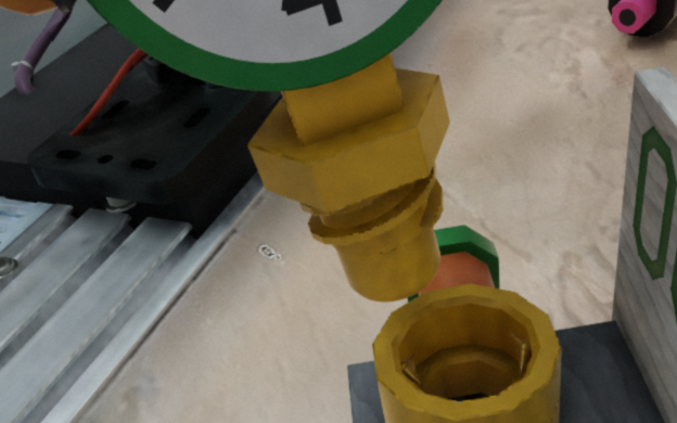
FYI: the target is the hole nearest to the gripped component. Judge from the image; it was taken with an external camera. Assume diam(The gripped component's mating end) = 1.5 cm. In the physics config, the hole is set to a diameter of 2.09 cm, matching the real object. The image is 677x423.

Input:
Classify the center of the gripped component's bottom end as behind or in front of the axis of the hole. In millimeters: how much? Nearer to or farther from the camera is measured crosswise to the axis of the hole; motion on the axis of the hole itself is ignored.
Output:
Behind, 6.8 mm
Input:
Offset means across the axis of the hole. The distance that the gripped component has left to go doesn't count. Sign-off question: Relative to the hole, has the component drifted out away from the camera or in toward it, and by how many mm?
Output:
Out away from the camera, 6.8 mm
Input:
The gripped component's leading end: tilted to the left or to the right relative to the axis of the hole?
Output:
Right
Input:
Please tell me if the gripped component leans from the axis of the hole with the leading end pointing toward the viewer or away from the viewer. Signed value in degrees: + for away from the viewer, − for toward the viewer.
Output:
-3
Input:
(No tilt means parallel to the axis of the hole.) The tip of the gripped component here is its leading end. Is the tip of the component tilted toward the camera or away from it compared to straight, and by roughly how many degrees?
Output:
Toward the camera, 3°
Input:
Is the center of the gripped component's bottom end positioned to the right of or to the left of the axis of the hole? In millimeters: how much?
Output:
Left, 9.3 mm
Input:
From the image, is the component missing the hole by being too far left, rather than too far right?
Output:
Yes
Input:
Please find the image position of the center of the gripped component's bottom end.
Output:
[396, 275]
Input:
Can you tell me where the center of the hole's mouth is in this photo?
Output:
[464, 345]
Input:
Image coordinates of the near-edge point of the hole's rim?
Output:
[472, 398]
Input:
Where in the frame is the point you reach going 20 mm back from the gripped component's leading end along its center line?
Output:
[361, 166]
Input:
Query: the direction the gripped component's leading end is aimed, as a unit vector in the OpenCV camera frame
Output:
[0.25, 0.75, 0.61]
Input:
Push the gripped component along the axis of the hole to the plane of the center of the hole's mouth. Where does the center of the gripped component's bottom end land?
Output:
[403, 322]
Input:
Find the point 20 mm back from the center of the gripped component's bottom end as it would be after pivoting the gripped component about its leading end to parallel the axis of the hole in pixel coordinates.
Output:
[379, 167]
